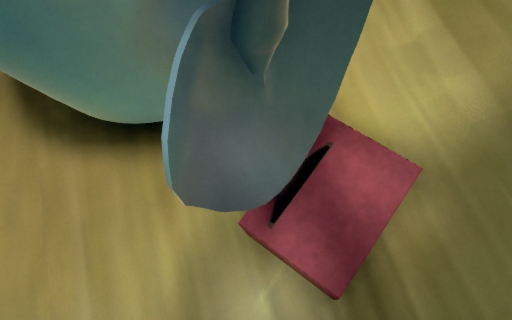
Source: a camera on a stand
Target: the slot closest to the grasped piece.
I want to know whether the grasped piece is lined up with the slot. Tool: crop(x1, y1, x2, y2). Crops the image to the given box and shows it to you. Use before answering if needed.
crop(130, 0, 400, 270)
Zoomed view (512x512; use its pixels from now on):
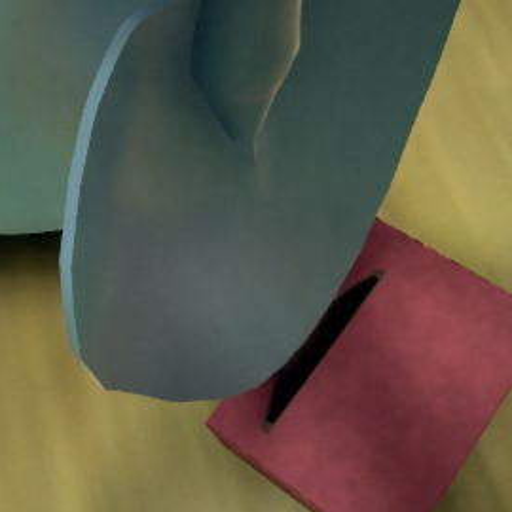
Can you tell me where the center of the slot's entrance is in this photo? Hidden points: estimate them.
(315, 341)
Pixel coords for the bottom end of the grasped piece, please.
(306, 333)
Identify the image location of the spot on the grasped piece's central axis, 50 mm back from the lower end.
(274, 196)
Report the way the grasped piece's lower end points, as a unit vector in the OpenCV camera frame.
[0.18, 0.42, 0.89]
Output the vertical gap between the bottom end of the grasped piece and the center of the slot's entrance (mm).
10.0 mm
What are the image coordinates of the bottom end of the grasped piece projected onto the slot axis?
(314, 326)
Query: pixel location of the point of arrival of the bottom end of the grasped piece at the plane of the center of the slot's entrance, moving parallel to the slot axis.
(308, 348)
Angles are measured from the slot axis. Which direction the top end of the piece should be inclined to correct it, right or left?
It should be inclined to the right.
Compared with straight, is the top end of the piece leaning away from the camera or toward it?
Away
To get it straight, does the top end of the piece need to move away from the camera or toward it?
Toward
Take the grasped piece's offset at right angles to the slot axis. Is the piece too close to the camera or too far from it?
Too close
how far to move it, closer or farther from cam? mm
farther, 1.4 mm
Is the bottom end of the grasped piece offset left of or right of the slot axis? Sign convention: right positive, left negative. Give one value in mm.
-1.7
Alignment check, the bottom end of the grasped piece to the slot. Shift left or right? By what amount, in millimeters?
right, 1.7 mm
